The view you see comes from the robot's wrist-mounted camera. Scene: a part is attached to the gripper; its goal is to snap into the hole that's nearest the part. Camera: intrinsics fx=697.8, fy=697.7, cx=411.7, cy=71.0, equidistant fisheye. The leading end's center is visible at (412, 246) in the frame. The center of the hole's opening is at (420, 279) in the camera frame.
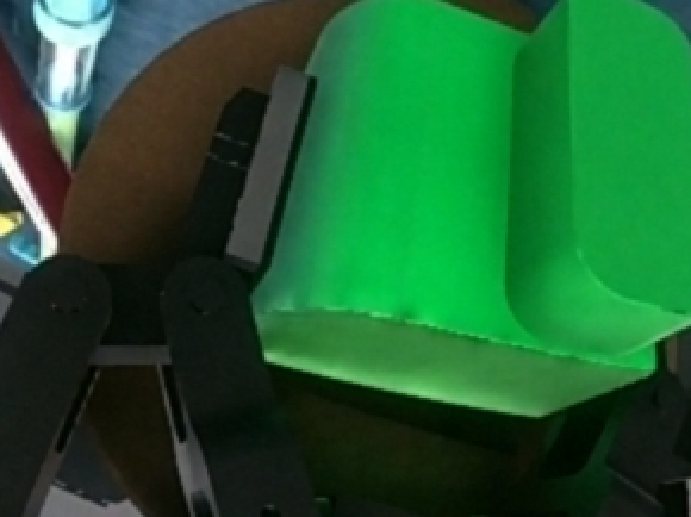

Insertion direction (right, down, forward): [-0.41, 0.50, 0.76]
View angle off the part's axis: 32 degrees
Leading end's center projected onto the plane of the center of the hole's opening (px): (398, 256)

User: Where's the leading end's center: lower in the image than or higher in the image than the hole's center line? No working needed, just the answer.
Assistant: Higher

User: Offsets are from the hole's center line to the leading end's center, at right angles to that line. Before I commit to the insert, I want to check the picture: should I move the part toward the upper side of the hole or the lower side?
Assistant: Move it toward the lower side in the picture.

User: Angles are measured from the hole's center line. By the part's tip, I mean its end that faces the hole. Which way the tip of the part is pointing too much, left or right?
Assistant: It points too much to the right.

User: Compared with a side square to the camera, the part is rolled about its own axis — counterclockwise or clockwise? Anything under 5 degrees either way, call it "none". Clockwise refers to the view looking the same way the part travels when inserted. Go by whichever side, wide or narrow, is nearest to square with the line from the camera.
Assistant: Counterclockwise

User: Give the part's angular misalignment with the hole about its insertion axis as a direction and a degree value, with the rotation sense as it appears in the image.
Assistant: anticlockwise 5 deg

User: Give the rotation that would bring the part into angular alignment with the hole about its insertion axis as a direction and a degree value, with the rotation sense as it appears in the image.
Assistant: clockwise 5 deg

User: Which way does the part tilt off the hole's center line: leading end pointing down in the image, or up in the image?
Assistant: Down

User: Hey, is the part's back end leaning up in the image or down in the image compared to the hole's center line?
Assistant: Up
